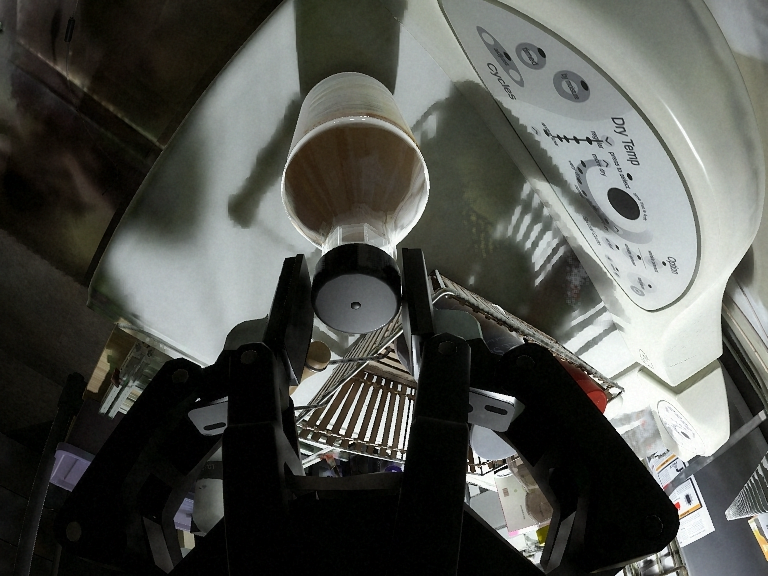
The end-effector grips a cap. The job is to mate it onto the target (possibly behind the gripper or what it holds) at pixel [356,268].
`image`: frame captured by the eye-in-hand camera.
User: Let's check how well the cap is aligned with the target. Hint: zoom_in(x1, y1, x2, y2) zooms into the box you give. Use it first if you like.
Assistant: zoom_in(300, 200, 430, 330)
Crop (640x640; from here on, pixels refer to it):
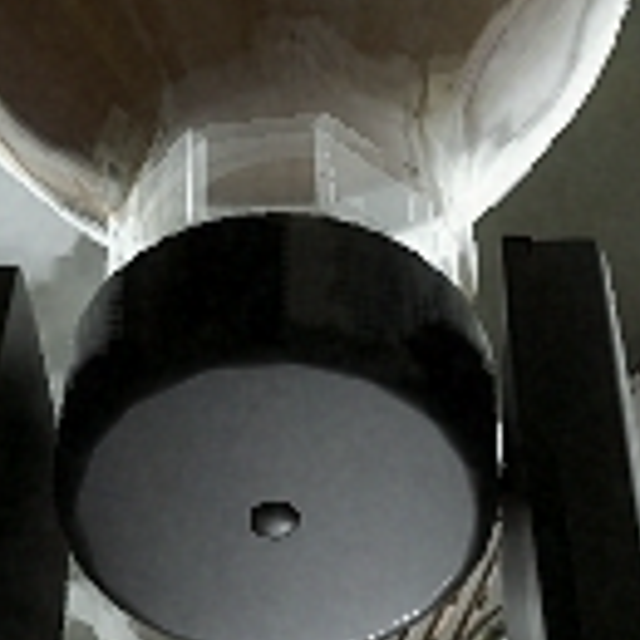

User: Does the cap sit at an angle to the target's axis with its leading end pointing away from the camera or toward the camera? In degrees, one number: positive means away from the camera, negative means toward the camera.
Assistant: 1

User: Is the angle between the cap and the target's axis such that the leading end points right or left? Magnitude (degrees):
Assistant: 5° right

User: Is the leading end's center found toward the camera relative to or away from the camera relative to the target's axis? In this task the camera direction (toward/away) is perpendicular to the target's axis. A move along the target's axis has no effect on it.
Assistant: away

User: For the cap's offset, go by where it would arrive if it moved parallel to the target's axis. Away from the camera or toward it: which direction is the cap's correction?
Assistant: Toward the camera.
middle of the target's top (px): [280, 335]
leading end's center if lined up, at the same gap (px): [281, 364]
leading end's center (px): [279, 387]
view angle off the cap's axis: 40°
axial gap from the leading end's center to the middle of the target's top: 3.2 mm
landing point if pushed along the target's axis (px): [278, 358]
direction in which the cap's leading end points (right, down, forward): [-0.01, -0.66, 0.75]
